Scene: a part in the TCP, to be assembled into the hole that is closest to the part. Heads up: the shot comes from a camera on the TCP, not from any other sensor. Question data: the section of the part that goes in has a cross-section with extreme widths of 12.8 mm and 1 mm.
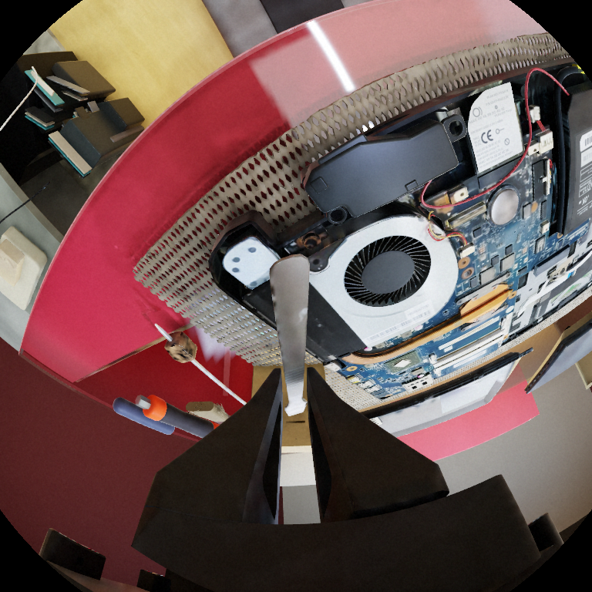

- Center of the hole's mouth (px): (295, 422)
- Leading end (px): (296, 413)
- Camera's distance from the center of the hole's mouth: 18.5 cm
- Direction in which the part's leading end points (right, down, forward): [0.02, 0.69, 0.72]
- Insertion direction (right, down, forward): [0.01, 0.70, 0.72]

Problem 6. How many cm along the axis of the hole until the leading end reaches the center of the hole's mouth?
Hard to tell from this far: about 1.20 to 3.10 cm. A closer look would help.
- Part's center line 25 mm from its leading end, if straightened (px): (295, 400)
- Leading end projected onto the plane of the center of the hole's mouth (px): (296, 421)

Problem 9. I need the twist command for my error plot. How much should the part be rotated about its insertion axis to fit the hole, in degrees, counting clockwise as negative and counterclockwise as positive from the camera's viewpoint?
-18°

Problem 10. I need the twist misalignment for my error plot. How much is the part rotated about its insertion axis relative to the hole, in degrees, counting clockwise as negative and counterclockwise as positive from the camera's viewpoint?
18°

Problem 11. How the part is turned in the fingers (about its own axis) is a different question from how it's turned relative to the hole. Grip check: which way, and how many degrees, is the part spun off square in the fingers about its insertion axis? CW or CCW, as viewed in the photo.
CCW 18°

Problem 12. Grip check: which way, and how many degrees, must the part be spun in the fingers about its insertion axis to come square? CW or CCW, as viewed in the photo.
CW 18°

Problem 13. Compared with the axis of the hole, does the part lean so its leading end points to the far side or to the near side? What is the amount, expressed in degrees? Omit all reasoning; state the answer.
0°
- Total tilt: 0°
